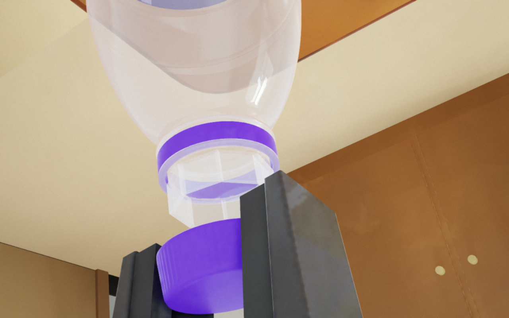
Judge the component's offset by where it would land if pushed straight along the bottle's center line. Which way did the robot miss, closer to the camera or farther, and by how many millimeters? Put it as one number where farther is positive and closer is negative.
+5 mm
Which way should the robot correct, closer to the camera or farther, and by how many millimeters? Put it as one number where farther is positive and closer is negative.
-5 mm
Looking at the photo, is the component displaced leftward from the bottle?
Yes
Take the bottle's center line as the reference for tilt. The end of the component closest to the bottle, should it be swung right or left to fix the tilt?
It should be swung right.
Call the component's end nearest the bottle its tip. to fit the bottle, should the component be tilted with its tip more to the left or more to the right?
right
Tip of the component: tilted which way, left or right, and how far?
3° to the left
